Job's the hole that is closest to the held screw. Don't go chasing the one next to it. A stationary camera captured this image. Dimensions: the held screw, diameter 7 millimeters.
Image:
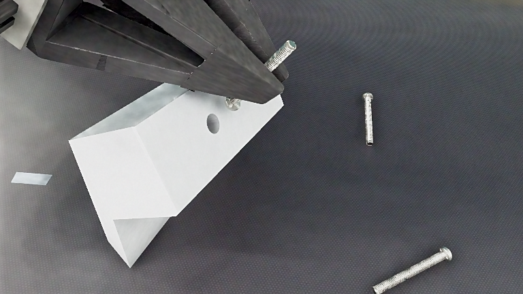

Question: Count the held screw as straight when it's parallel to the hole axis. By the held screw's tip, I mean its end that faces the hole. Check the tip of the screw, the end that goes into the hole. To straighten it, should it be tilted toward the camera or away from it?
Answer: Toward the camera

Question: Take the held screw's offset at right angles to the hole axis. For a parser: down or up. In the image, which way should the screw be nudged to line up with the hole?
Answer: down

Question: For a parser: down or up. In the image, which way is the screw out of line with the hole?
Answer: up

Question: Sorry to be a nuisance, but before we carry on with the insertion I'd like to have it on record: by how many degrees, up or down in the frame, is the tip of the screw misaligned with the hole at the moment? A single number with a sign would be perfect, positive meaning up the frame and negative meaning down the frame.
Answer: -21°

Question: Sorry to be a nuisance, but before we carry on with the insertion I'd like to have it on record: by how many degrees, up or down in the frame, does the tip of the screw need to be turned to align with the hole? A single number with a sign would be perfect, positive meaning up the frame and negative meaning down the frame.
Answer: +21°

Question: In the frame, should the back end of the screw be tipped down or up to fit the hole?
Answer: down

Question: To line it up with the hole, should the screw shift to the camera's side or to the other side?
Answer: the camera's side

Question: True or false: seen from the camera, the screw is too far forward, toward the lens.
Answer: False

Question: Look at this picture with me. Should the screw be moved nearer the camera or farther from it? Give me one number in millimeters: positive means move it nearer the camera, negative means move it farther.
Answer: +6.7 mm
